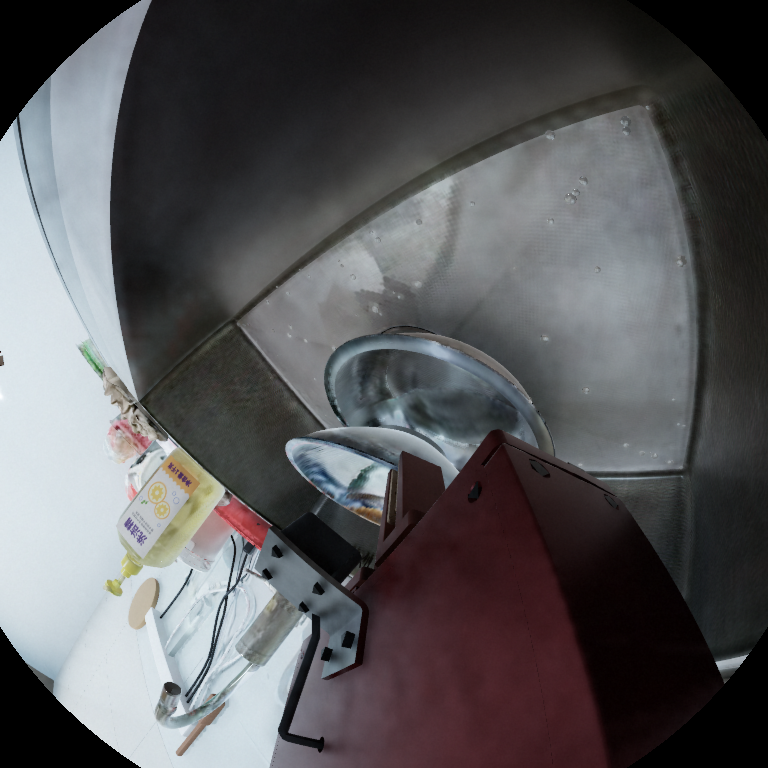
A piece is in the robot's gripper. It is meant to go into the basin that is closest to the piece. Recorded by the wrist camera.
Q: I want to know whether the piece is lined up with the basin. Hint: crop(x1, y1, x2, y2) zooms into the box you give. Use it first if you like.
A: crop(310, 250, 670, 610)
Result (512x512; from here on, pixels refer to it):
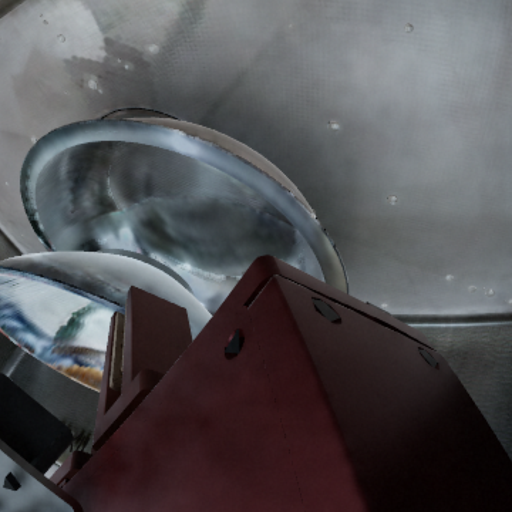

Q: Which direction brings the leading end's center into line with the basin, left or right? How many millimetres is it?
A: right, 9.9 mm

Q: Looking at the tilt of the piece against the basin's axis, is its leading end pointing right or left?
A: left

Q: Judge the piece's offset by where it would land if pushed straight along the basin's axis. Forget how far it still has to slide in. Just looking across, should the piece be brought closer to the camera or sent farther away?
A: farther away

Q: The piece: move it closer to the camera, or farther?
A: Farther

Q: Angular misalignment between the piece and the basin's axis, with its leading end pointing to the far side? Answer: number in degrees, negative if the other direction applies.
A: -1

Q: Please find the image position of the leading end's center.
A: [140, 283]

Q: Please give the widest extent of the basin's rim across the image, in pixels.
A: 317 px

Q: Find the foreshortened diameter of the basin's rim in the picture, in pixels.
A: 170 px

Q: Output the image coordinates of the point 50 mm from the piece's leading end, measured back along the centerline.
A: [105, 358]

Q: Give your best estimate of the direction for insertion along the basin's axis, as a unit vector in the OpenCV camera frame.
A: [0.48, -0.68, 0.56]

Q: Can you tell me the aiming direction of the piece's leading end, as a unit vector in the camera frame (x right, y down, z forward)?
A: [0.41, -0.72, 0.56]

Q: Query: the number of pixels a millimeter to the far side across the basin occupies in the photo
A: 0.8

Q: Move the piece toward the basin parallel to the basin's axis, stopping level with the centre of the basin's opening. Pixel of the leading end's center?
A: [157, 253]

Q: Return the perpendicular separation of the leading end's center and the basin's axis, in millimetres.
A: 14.1 mm
